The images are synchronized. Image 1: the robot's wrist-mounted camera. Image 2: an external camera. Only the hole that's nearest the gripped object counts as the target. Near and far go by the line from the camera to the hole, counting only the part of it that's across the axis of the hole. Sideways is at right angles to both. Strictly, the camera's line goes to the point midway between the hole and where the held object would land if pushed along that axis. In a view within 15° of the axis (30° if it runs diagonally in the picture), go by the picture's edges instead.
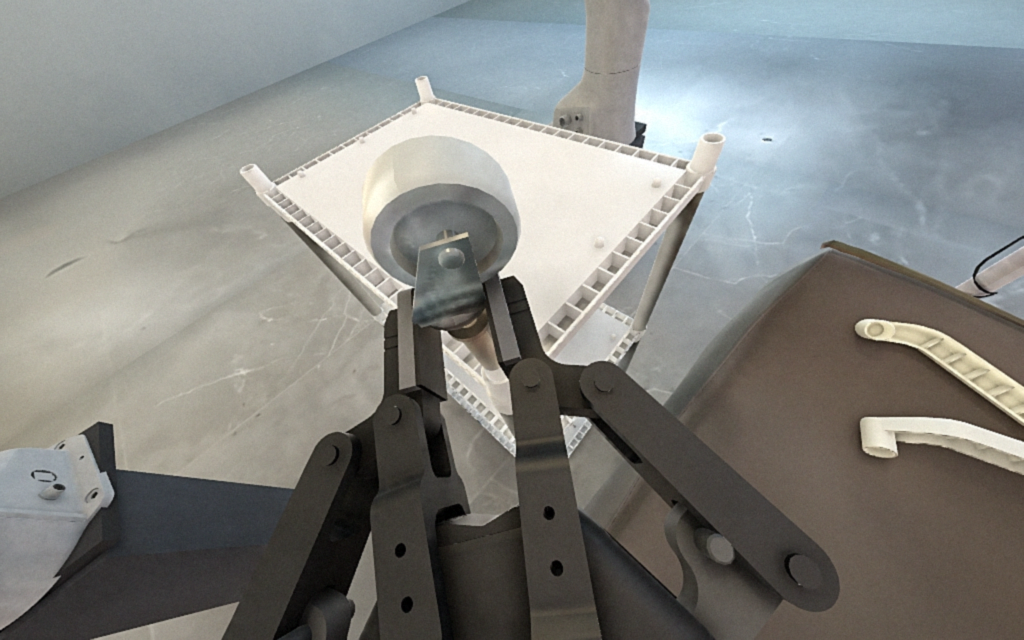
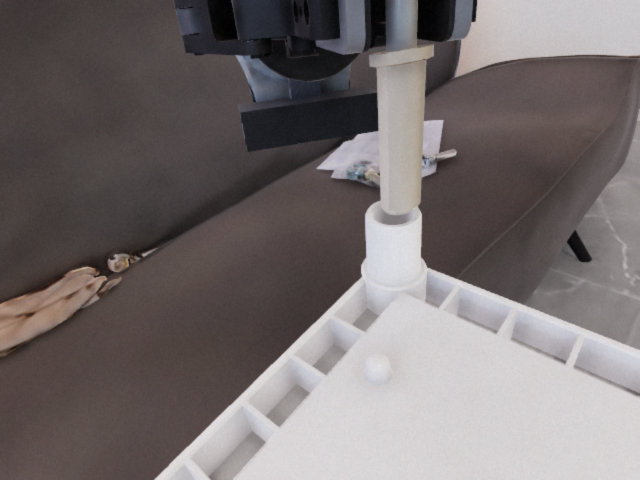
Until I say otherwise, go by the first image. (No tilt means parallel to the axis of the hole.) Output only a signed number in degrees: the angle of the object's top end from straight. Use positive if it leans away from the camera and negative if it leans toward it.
-6.7
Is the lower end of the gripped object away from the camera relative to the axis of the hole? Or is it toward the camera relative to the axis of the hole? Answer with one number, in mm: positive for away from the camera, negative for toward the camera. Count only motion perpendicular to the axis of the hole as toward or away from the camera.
+3.8
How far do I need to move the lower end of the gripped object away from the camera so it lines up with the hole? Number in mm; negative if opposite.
-3.8
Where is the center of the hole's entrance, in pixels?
(498, 368)
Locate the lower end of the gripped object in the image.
(493, 360)
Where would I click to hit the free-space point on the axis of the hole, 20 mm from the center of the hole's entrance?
(491, 351)
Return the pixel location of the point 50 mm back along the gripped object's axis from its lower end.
(471, 320)
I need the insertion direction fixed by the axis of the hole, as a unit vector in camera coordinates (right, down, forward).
[0.14, 0.55, 0.82]
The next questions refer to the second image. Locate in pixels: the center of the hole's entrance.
(393, 212)
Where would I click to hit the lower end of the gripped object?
(400, 209)
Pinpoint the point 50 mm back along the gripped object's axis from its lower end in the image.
(394, 54)
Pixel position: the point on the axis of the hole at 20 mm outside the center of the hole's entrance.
(392, 161)
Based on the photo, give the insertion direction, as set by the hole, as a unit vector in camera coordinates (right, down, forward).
[0.11, 0.80, 0.60]
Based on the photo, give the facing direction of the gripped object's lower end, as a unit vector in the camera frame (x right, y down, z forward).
[0.13, 0.86, 0.49]
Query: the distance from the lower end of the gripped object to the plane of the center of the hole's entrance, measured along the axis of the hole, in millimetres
3.0 mm
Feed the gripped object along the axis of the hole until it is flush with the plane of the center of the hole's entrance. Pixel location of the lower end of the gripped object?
(400, 216)
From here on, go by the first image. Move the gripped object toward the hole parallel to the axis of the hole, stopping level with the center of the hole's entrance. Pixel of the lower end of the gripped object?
(495, 363)
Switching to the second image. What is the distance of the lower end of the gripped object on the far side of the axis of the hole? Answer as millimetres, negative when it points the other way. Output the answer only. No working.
-2.9
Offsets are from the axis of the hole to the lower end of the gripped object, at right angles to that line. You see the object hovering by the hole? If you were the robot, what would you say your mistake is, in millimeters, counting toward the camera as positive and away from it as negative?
+2.9 mm
